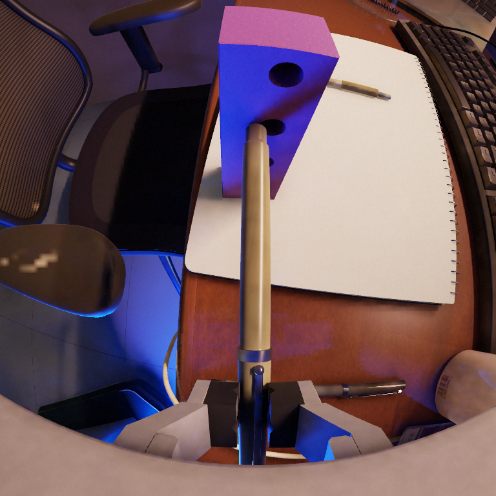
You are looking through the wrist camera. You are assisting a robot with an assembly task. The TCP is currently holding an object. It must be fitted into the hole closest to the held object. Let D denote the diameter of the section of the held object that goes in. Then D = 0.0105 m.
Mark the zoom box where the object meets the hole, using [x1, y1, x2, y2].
[190, 70, 310, 190]
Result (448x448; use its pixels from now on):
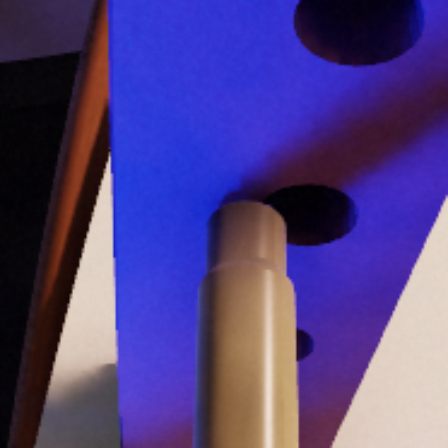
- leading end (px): [245, 222]
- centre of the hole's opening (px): [307, 216]
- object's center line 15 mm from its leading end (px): [246, 330]
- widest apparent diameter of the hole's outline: 103 px
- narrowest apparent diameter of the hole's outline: 62 px
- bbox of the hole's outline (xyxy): [255, 183, 358, 246]
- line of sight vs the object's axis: 52 deg
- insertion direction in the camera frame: [0.01, -0.98, 0.20]
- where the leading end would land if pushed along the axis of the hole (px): [245, 217]
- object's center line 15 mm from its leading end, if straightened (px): [246, 331]
